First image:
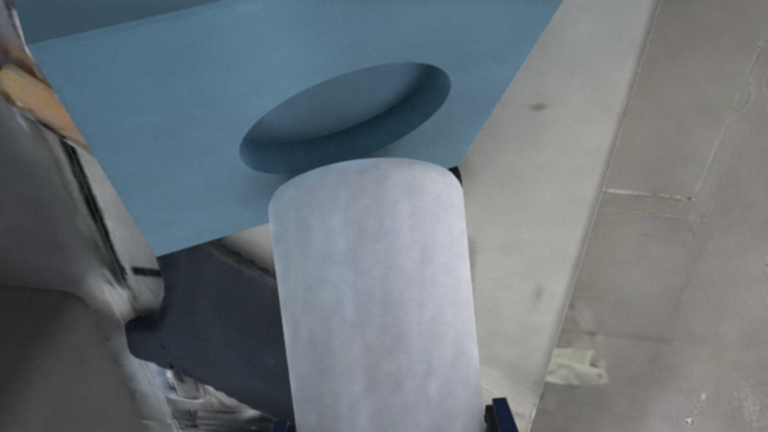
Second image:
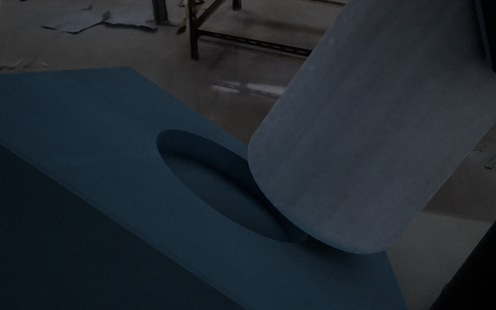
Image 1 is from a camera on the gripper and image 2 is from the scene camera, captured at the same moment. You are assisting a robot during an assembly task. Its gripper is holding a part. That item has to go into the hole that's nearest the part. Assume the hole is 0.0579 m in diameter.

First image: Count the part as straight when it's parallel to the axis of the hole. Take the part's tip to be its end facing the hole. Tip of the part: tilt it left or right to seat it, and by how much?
Left by 13°

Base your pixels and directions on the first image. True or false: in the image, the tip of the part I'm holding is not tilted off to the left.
True

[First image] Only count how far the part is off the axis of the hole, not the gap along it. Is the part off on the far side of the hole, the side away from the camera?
Yes

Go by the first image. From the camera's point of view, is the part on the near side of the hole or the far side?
The far side.

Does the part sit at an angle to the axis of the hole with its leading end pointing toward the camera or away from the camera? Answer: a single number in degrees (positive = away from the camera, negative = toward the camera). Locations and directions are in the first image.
+5

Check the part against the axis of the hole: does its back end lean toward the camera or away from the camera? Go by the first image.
toward
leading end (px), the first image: (364, 191)
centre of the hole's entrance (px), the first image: (347, 124)
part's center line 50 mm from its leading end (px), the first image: (384, 364)
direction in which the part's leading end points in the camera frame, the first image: [-0.11, -0.94, 0.32]
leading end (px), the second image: (317, 191)
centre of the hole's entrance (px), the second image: (235, 181)
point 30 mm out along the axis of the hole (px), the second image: (287, 105)
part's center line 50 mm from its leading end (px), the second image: (415, 63)
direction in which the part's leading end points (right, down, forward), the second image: [-0.47, 0.74, 0.48]
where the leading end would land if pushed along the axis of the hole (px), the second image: (296, 218)
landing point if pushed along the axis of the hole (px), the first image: (351, 155)

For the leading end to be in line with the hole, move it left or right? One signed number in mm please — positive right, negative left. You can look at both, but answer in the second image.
-23.5

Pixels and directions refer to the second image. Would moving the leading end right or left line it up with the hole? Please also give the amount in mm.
left, 23.5 mm

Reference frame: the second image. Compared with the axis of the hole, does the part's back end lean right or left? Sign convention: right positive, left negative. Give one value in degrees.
-1
